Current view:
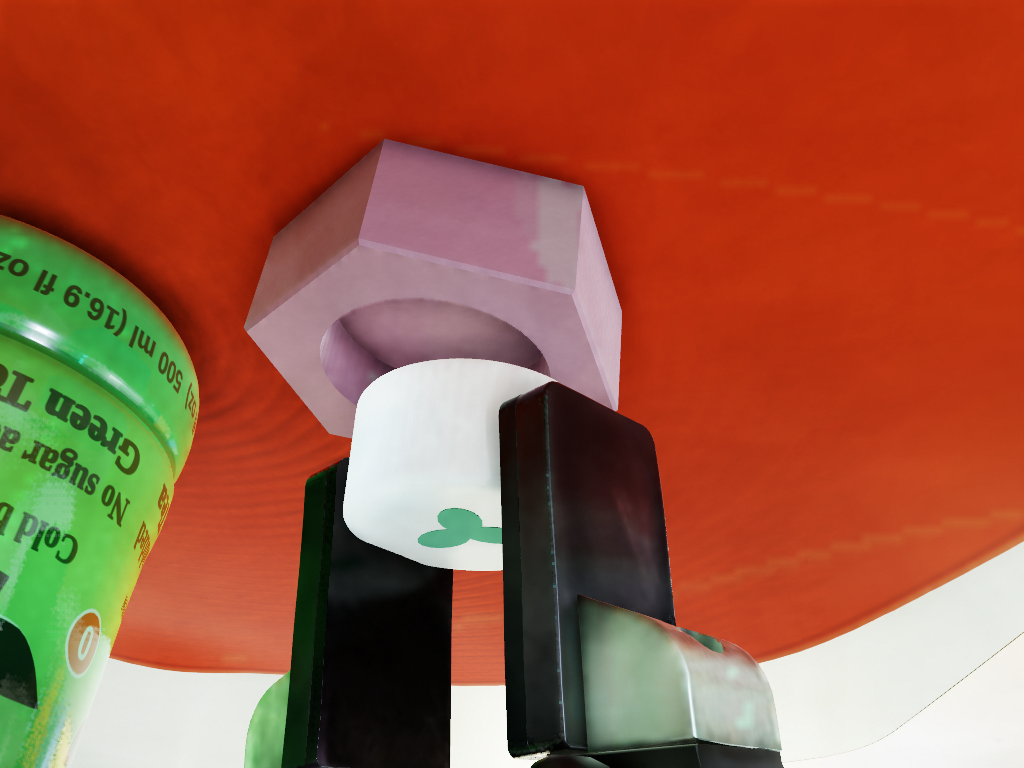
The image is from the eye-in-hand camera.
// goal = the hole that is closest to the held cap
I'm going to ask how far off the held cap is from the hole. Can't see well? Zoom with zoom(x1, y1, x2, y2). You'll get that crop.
zoom(170, 90, 730, 650)
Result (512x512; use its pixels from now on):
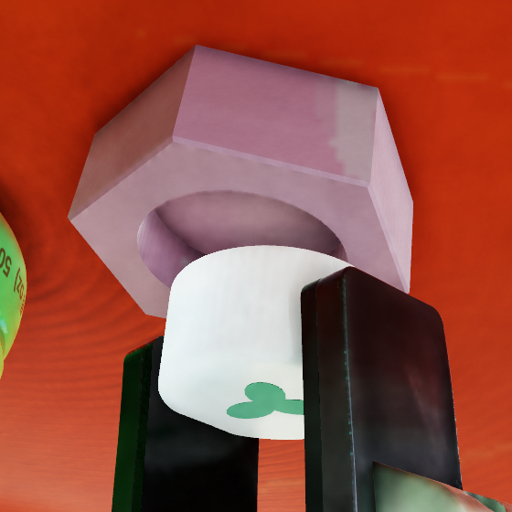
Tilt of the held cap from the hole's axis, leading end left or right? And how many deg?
left, 4°
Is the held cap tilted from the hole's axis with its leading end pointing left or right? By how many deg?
left, 4°
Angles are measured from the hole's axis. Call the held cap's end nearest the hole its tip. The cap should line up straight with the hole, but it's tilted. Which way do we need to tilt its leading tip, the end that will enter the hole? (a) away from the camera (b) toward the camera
a
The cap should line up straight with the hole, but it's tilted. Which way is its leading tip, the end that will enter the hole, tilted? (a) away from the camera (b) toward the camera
b
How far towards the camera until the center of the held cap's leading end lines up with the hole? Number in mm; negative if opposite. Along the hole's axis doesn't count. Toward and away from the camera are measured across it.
-3.3
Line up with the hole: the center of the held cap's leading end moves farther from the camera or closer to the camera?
farther
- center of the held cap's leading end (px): (278, 298)
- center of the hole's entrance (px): (242, 258)
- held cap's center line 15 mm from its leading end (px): (270, 395)
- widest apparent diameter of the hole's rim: 213 px
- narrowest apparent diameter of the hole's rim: 120 px
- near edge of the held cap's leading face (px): (289, 243)
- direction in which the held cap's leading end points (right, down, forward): [0.05, -0.86, 0.50]
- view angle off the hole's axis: 56°
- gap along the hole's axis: 8.0 mm
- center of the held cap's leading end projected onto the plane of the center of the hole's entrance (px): (284, 253)
